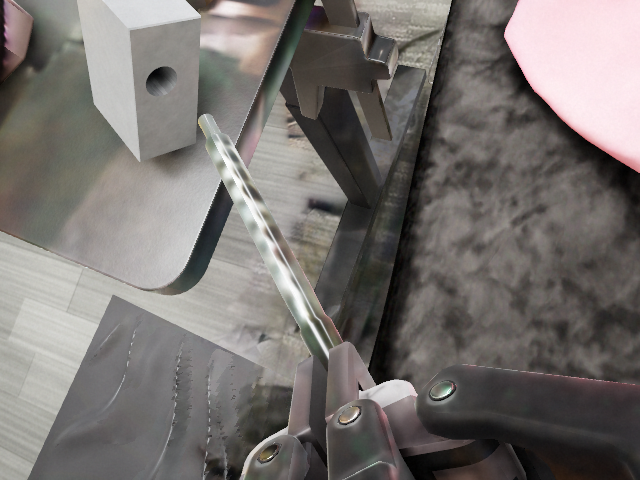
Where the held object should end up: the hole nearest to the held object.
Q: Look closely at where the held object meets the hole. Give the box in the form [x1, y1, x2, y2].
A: [130, 40, 280, 190]
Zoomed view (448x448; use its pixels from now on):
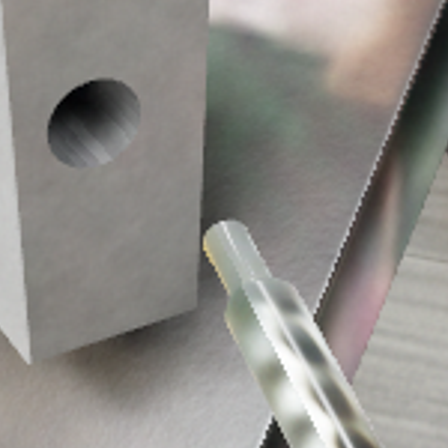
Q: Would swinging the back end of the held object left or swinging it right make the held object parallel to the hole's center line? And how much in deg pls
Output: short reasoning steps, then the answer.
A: Leading end at (224, 237)
30 mm back along its center line: (313, 404)
If it were straight, that would be at (355, 382)
The difference has a component of 46.2 px left
At about 8.0 px/mm, that's 46.2 / 8.0 = 5.8 mm
Its back end leans asin(5.8 / 30) = 11° that way, so its leading end points right
Answer: right, 11°
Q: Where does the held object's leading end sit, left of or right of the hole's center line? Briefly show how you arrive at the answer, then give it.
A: Leading end at (224, 237), hole at (94, 124)
Gap along the axis ≈ 28.4 mm
Pushed straight in, it lands at (113, 114)
Its miss has a component of 20.7 px right
Scale that way ≈ 7.17 px/mm
Offset = 20.7 / 7.17 = 2.9 mm
Answer: right
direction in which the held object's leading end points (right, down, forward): [-0.46, -0.79, 0.39]
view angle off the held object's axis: 48°
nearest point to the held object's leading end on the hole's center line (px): (205, 249)
